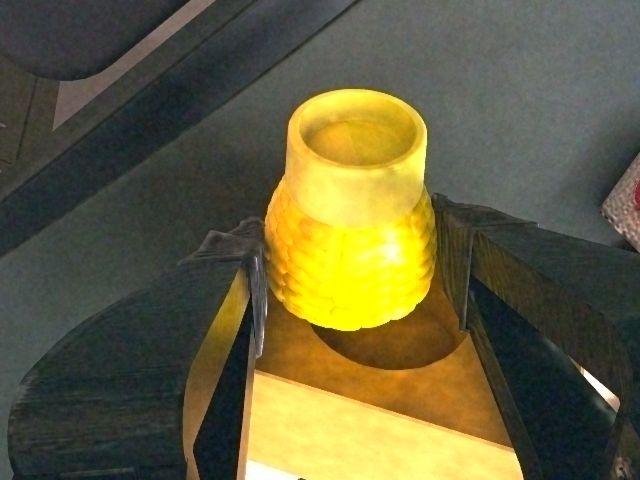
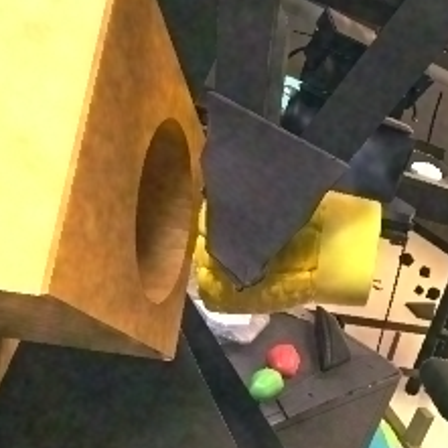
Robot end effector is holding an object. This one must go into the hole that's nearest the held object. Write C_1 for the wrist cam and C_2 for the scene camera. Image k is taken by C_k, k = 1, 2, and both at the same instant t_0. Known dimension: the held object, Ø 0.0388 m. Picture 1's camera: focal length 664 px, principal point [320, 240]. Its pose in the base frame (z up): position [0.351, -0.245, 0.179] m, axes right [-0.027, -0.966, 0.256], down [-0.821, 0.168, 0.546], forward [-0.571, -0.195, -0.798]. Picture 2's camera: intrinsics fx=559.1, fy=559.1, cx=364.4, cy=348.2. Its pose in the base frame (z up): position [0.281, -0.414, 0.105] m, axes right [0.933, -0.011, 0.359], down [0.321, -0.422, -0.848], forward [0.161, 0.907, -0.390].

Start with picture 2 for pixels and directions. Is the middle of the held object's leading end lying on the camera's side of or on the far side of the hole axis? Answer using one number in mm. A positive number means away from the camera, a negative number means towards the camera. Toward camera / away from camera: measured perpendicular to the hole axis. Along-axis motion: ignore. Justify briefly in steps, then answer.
Picture 2: leading end at [213, 231], hole at [167, 213]
Picture 1: leading end at [347, 265], hole at [387, 297]
Let g be the gap along the axis, d the offset away from picture 2's camera, and s the offset downward in picture 2
s ≈ 2.5 mm
In picture 2 it looks 10.5 mm out along the axis: 0.96 g + 0.28 d = 10.5
In picture 1 it looks -10.2 mm across the axis (right is positive): -0.98 d - 0.19 s = -10.2
Solving: g = 8.0 mm, d = 9.9 mm
Answer: 9.9
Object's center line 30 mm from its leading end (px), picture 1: [354, 164]
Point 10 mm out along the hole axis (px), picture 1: [392, 269]
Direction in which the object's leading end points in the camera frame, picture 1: [-0.02, 0.69, 0.73]
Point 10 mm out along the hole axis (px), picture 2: [213, 221]
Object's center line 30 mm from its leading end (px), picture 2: [336, 250]
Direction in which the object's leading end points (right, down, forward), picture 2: [-0.99, -0.13, -0.08]
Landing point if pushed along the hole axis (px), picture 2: [178, 226]
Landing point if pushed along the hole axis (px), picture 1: [345, 288]

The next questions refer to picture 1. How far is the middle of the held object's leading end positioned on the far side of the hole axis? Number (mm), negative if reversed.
1.0

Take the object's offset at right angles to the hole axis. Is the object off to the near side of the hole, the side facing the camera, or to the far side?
far
